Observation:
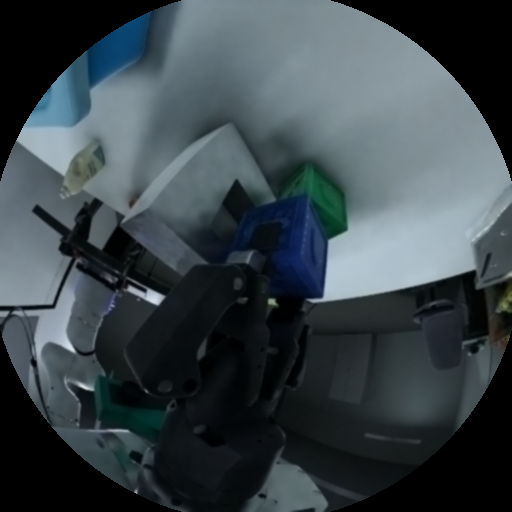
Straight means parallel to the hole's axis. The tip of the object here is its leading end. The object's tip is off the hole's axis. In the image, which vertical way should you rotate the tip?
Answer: Up
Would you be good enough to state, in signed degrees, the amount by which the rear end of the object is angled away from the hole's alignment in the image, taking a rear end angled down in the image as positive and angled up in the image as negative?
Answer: -4°
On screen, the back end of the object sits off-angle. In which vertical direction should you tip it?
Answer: Down
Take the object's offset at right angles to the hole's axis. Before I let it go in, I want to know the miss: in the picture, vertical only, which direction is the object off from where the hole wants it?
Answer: Down
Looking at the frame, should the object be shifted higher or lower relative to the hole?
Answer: Higher
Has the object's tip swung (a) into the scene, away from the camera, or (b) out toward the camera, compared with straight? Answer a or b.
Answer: a
